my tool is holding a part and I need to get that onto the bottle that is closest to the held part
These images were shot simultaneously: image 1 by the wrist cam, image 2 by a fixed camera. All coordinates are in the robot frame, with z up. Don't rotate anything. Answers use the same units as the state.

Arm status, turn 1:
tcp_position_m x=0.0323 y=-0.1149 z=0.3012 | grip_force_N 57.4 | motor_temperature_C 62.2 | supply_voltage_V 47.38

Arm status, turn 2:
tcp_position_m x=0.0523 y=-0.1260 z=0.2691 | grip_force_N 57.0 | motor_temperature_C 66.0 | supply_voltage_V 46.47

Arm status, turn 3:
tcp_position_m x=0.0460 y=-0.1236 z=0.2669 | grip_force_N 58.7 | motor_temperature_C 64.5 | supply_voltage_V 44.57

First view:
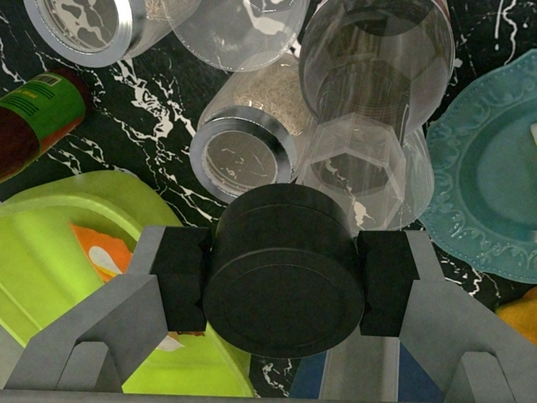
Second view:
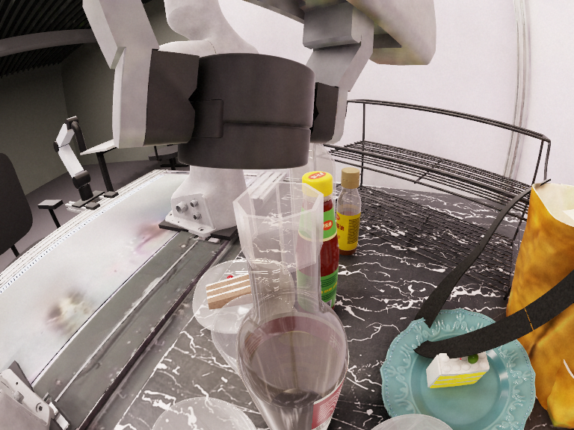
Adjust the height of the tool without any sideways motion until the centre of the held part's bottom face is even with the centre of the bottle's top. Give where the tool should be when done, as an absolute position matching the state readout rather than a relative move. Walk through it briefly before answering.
Now at x=0.0460 y=-0.1236 z=0.2669
Move by x=0.0000 y=0.0000 z=-0.0167
x: 0.0460 + 0.0000 = 0.0460
y: -0.1236 + 0.0000 = -0.1236
z: 0.2669 - 0.0167 = 0.2502
Answer: x=0.0460 y=-0.1236 z=0.2502
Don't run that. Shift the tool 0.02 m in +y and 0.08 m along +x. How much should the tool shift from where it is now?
x=0.0800 y=0.0200 z=0.0000
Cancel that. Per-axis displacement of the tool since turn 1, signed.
x=0.0137 y=-0.0087 z=-0.0343
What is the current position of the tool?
x=0.0460 y=-0.1236 z=0.2669
